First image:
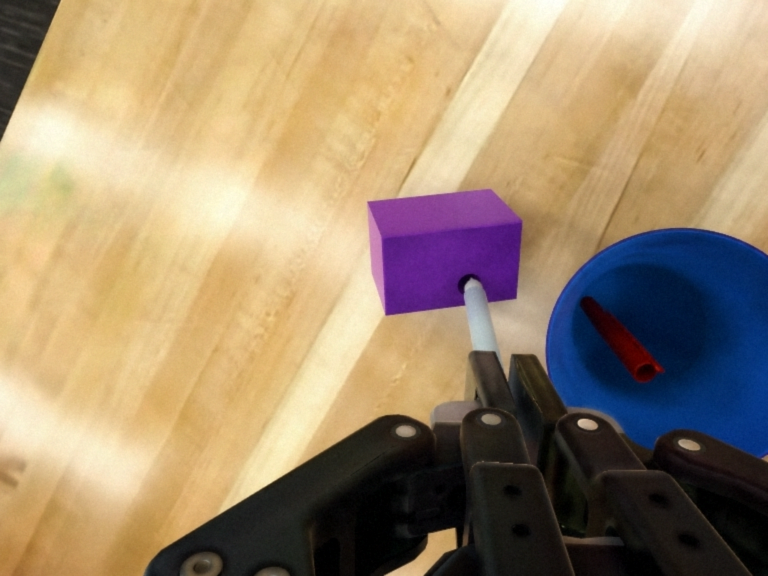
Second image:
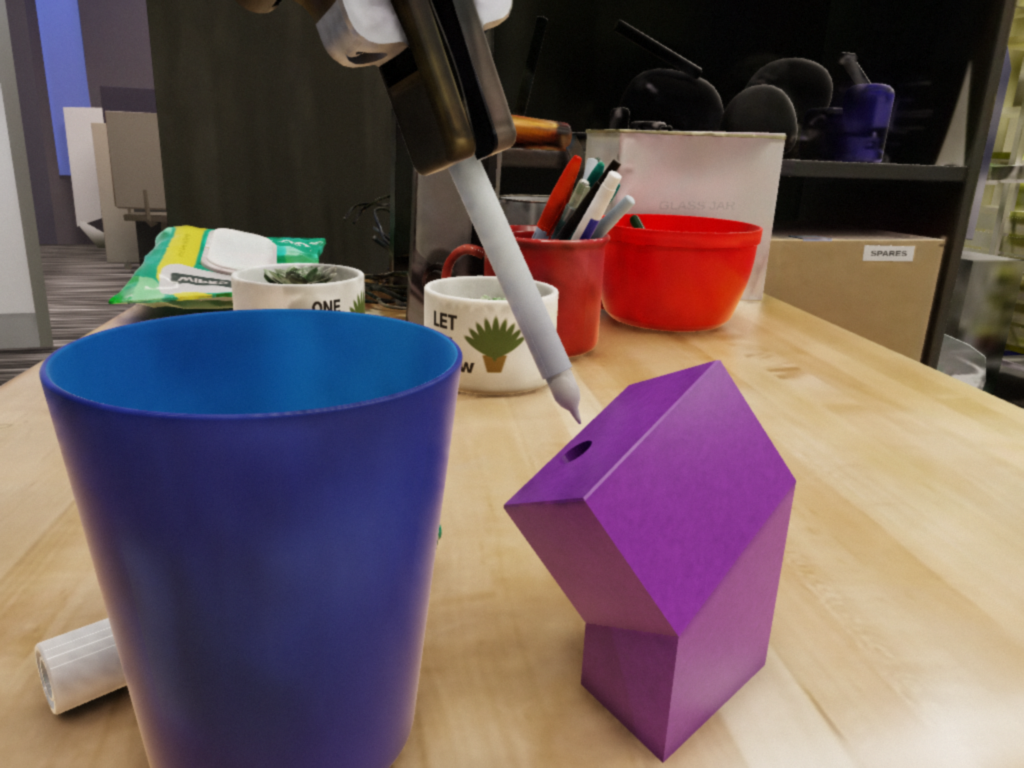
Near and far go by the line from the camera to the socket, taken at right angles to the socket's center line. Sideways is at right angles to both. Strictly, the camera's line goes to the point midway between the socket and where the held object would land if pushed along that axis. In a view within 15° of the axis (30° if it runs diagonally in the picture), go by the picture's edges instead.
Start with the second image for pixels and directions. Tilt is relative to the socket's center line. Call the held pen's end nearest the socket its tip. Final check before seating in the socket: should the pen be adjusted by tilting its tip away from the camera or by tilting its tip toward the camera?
It should be adjusted by tilting its tip 6° away from the camera.

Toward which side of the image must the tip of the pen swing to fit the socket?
Right

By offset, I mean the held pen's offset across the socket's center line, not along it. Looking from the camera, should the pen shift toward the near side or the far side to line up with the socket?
Far side

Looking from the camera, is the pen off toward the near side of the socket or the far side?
Near side

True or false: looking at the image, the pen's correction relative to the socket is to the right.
False

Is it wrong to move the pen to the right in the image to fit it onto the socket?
Yes
